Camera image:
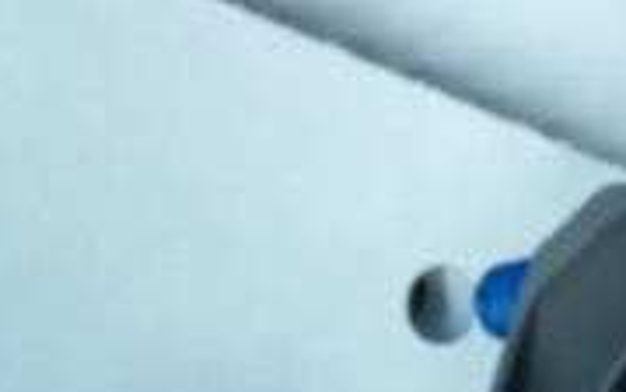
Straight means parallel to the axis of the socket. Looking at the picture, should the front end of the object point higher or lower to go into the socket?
higher
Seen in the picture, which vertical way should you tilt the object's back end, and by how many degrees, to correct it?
Down, 11.5°
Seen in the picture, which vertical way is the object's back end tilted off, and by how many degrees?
Up, 11.5°
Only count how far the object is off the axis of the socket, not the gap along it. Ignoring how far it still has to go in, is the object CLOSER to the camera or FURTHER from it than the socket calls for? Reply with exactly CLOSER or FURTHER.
CLOSER
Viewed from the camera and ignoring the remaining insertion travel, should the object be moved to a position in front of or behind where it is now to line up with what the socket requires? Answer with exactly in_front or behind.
behind
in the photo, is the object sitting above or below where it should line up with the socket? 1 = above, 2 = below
1
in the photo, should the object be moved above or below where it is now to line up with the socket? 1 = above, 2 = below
2
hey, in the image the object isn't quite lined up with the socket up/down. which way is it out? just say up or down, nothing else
up
